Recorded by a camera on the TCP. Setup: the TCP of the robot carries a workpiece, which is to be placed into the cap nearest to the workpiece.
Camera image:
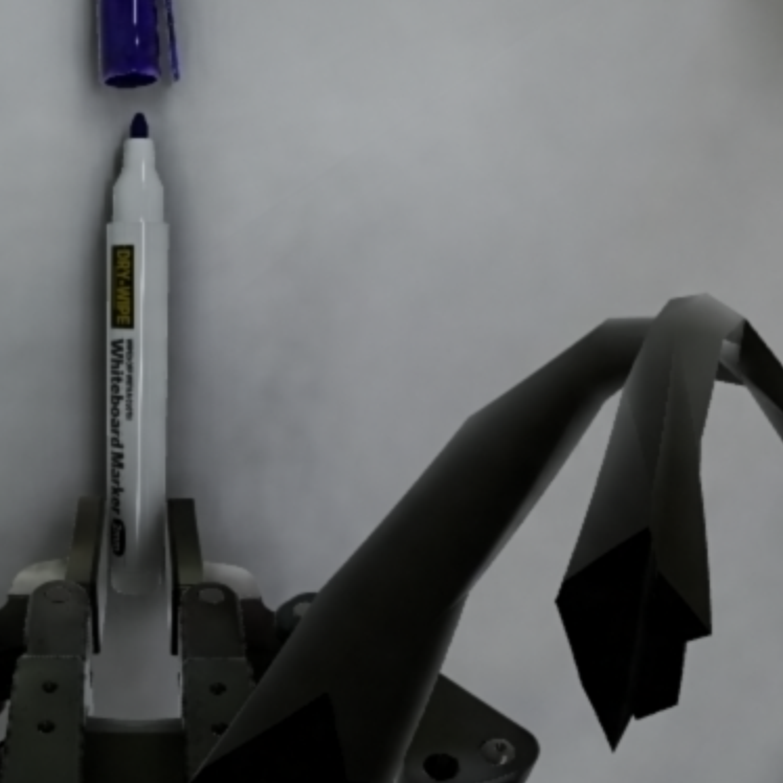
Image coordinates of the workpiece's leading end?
(139, 112)
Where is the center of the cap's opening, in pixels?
(130, 80)
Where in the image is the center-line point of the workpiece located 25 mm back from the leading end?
(138, 210)
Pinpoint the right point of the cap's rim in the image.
(156, 79)
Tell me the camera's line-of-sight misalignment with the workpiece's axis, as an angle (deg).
76
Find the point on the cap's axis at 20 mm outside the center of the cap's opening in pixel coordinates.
(134, 156)
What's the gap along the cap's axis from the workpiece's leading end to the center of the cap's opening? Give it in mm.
8.5 mm
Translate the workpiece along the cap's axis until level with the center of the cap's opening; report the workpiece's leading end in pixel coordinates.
(137, 80)
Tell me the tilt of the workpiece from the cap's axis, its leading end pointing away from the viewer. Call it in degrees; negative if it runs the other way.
0
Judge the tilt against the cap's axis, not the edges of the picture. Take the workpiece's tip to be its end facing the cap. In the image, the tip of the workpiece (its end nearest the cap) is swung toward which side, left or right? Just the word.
right
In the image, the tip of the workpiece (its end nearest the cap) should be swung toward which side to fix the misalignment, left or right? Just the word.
left
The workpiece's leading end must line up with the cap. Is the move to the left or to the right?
left
